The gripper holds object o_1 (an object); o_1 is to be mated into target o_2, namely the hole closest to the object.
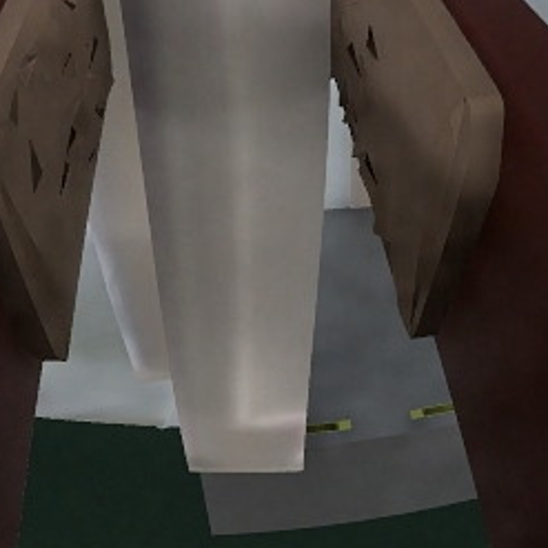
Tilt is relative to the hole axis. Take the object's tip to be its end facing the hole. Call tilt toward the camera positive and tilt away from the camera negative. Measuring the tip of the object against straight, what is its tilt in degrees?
-3.0°
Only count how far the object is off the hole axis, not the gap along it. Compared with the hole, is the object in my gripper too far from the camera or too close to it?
It's too close to the camera.
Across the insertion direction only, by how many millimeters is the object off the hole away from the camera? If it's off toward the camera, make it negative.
-12 mm
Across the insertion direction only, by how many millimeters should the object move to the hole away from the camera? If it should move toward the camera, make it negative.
+12 mm
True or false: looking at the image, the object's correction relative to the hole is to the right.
True
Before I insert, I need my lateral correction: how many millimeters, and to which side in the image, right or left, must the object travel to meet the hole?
9 mm, right
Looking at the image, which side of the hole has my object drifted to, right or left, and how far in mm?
Left, 9 mm
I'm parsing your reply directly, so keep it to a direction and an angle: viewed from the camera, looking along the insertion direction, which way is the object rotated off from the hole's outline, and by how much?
clockwise 6.0°
